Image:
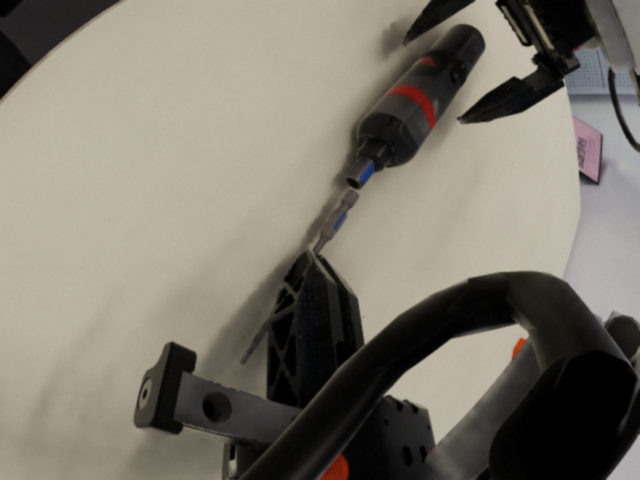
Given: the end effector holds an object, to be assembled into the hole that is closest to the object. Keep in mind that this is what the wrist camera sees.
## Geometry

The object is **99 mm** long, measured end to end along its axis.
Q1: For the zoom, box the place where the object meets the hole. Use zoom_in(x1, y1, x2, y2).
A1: zoom_in(310, 150, 410, 250)
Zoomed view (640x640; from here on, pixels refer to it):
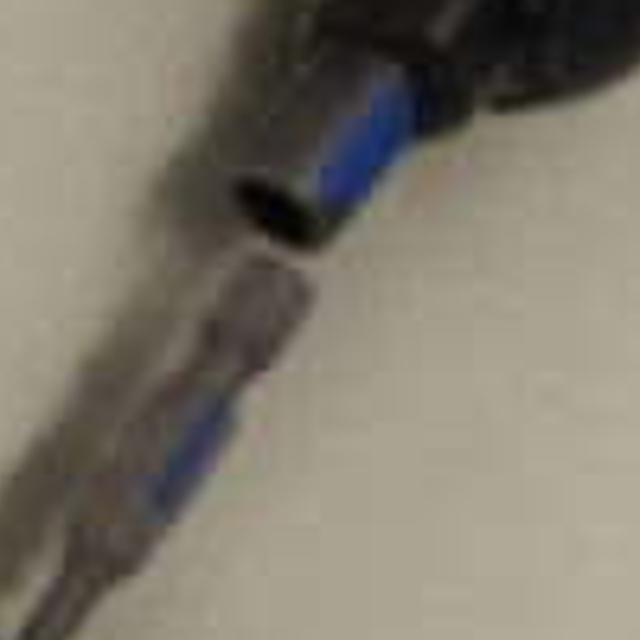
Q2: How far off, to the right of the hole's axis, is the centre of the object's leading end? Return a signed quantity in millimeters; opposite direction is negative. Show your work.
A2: Leading end at (284, 272), hole at (272, 212)
Gap along the axis ≈ 3.7 mm
Pushed straight in, it lands at (311, 237)
Its miss has a component of 45.6 px to the right
Scale that way ≈ 12.92 px/mm
Offset = 45.6 / 12.92 = 3.5 mm
Final answer: +3.5
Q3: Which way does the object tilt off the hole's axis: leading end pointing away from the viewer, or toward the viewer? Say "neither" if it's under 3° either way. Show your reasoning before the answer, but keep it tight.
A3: If it were straight, the object would be seen about 65° from end-on
It's seen about 71° from end-on
Its back end leans 71 - 65 = 6° away from the viewer, so its leading end points toward the viewer
Final answer: toward
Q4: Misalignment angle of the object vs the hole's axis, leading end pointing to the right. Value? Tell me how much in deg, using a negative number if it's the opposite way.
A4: -4
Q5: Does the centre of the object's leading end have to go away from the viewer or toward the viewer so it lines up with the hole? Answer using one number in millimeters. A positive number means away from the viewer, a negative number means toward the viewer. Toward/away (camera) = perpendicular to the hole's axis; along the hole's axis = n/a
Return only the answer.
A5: +0.7
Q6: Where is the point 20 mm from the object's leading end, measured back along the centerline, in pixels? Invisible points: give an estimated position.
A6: (144, 485)
